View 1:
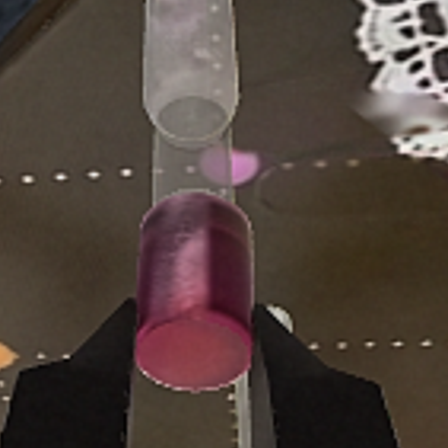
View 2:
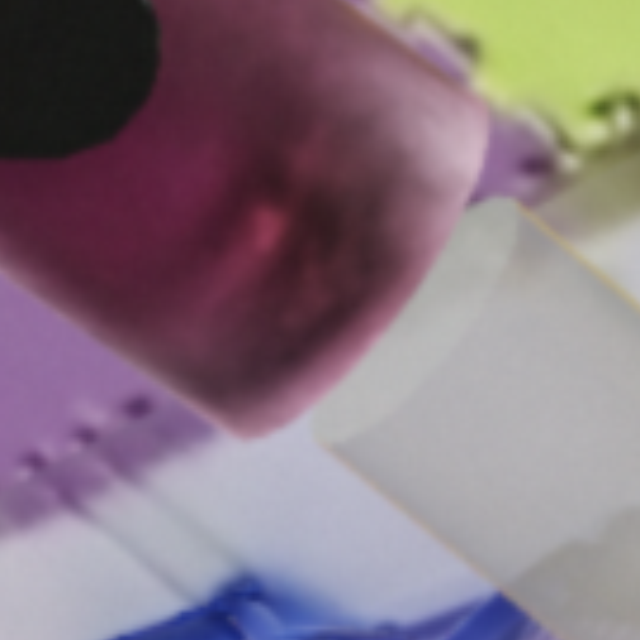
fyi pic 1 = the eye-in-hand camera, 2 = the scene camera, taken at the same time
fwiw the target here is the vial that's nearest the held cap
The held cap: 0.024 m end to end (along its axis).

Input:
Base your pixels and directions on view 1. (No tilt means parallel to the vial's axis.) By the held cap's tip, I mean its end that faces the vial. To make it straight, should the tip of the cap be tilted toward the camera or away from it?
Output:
The tip should be tilted 3° toward the camera.
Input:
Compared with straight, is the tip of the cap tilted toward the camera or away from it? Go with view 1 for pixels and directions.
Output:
The tip is tilted 3° away from the camera.
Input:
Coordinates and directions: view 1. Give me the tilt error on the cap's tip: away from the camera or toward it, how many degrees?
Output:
Away from the camera, 3°
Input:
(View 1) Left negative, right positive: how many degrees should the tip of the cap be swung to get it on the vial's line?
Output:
-2°
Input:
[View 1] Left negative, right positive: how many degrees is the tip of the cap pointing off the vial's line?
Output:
2°
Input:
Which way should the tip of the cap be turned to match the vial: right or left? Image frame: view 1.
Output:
Left
